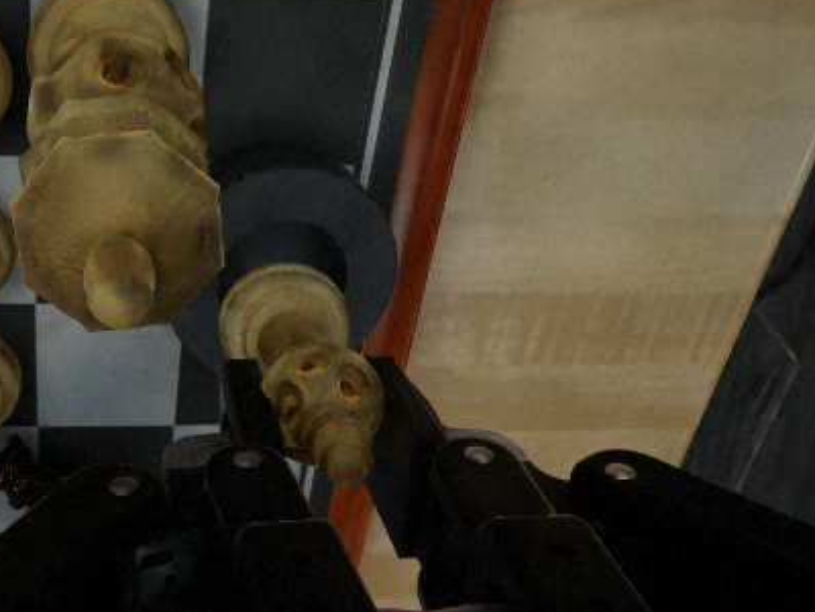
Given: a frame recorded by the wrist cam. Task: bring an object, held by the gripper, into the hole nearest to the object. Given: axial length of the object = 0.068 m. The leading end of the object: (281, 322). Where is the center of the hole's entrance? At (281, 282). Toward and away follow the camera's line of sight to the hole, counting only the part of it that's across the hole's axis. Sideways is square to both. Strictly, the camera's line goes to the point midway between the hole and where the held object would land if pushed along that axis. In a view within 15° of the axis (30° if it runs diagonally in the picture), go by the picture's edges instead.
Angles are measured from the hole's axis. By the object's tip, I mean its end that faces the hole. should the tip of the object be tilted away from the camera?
no
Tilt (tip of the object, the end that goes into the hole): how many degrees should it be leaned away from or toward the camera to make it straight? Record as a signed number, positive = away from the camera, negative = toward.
-9.7°
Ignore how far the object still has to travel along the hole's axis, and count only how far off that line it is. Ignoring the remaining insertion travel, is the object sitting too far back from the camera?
No.
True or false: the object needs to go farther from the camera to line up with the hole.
True
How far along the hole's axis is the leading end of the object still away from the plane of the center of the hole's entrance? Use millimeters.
22 mm
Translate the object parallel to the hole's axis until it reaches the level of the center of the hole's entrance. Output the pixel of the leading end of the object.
(261, 278)
